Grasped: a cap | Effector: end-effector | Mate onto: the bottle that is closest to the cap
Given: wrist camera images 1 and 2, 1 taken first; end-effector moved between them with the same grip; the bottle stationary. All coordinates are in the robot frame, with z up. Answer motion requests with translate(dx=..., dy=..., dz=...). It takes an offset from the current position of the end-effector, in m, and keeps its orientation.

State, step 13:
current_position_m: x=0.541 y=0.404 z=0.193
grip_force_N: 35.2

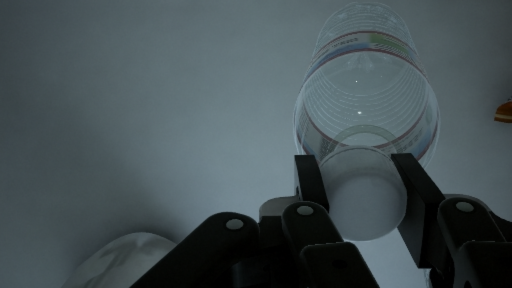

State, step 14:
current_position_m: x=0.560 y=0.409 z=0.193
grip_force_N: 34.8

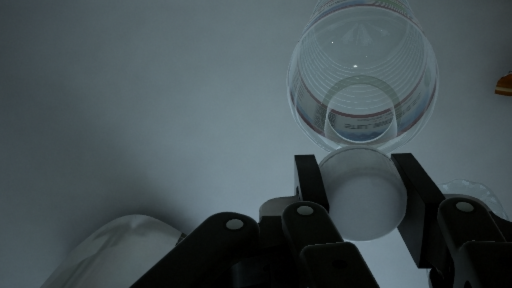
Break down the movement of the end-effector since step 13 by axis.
x=0.019 y=0.005 z=0.000
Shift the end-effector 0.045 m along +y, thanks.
translate(dx=0.000, dy=0.045, dz=0.000)
